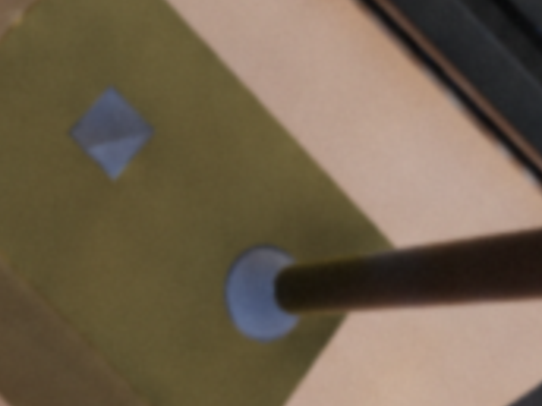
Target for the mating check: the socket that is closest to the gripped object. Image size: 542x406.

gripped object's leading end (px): (288, 290)
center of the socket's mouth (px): (265, 292)
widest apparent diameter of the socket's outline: 89 px
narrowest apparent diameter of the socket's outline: 75 px
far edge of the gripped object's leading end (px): (309, 288)
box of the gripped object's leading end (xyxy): [267, 264, 309, 316]
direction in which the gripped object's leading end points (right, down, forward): [-0.53, 0.30, 0.79]
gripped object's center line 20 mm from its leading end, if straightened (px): (398, 282)
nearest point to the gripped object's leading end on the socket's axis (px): (303, 290)
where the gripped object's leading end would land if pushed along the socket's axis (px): (251, 292)
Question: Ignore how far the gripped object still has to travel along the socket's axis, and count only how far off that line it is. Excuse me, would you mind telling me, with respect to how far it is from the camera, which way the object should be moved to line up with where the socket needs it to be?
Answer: Farther from the camera
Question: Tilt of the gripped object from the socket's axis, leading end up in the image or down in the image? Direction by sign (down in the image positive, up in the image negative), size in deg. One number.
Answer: 1
